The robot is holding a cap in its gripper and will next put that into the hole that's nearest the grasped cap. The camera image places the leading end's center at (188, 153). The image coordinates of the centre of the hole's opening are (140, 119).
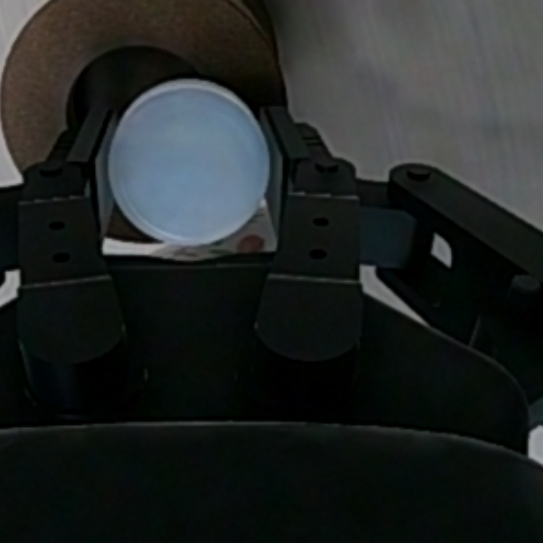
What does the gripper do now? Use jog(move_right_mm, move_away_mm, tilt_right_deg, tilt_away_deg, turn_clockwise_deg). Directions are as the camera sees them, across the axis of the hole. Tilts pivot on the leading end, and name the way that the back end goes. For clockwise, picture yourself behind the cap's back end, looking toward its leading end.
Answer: jog(-14.7, -4.6, 1, 12, 0)

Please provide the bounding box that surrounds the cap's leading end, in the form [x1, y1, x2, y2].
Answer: [113, 78, 263, 224]

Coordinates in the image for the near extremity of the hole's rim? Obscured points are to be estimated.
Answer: (149, 45)

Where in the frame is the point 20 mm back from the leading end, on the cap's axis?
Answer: (189, 171)

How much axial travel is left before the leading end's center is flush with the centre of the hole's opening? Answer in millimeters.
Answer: 8.9 mm

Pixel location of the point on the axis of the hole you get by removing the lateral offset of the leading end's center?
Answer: (137, 130)

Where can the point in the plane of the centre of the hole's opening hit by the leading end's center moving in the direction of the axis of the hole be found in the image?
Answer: (188, 141)

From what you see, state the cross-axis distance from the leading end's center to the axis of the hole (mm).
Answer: 15.4 mm
